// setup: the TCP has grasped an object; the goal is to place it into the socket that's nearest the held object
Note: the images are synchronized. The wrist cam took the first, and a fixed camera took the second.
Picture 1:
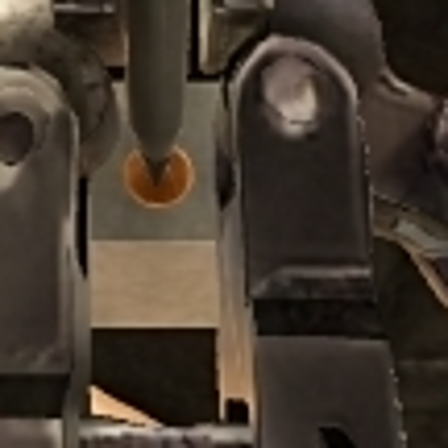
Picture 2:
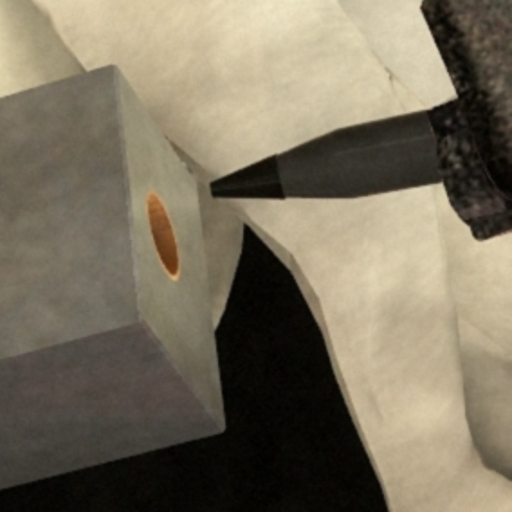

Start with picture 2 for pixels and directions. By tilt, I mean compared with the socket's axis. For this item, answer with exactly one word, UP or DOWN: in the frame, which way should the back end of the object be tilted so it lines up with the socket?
UP

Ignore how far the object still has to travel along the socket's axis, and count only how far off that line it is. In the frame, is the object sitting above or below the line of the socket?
Above

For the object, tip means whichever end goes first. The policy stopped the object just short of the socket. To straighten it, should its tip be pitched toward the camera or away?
Its tip should be pitched away from the camera.

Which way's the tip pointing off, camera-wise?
Toward the camera.

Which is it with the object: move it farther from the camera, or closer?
Move it farther from the camera, 5.2 mm.

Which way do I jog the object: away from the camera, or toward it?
away

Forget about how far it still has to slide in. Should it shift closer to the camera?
No
